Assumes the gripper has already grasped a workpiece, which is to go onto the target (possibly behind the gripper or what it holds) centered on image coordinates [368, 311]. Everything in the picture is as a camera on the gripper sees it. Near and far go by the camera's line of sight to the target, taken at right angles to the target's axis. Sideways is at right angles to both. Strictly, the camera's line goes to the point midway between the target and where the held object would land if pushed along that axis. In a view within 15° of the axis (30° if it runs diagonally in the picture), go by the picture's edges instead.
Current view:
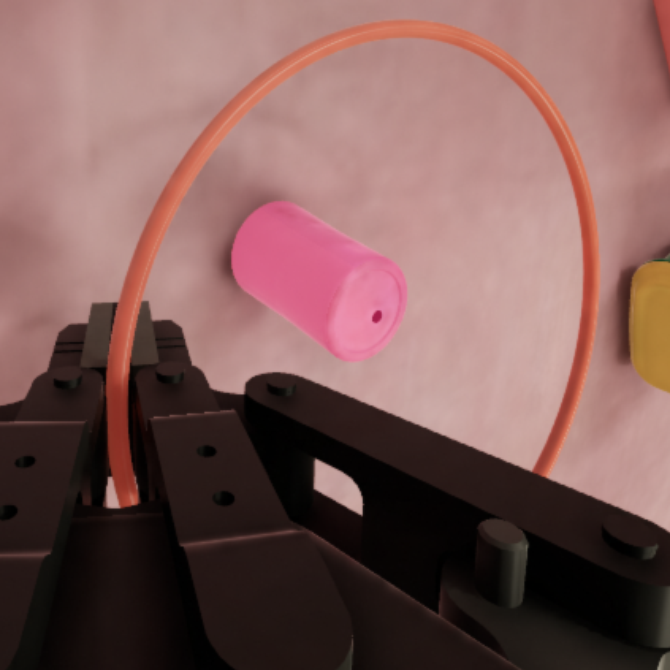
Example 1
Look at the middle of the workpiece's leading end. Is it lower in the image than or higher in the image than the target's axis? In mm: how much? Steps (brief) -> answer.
Leading end at [398, 340], target at [368, 311]
Gap along the axis ≈ 11.2 mm
Pushed straight on, it lands at [363, 320]
Its miss has a component of 10.4 px down in the image
Scale that way ≈ 4.05 px/mm
Offset = 10.4 / 4.05 = 2.6 mm
Answer: 2.6 mm lower

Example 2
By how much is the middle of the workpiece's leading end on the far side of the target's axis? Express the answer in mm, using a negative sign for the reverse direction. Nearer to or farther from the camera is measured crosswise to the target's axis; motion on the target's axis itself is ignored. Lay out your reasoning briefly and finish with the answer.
Leading end at [398, 340], target at [368, 311]
Gap along the axis ≈ 11.2 mm
Pushed straight on, it lands at [363, 320]
Its miss has a component of 0.4 px toward the camera
Scale that way ≈ 2.7 px/mm
Offset = 0.4 / 2.7 = 0.1 mm
Answer: -0.1

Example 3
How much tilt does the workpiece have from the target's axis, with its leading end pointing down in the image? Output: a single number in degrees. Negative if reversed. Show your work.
Leading end at [398, 340]
10 mm back along its center line: [433, 355]
If it were straight, that would be at [434, 360]
The difference has a component of 4.5 px up in the image
At about 4.6 px/mm, that's 4.5 / 4.6 = 1.0 mm
Its back end leans asin(1.0 / 10) = 6° that way, so its leading end points down in the image
Answer: 6

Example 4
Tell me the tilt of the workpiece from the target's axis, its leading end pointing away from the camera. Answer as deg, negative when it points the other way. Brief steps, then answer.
If it were straight, the workpiece would be seen about 55° from end-on
It's seen about 50° from end-on
Its back end leans 55 - 50 = 5° toward the camera, so its leading end points away from the camera
Answer: 5
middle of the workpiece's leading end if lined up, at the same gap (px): [404, 330]
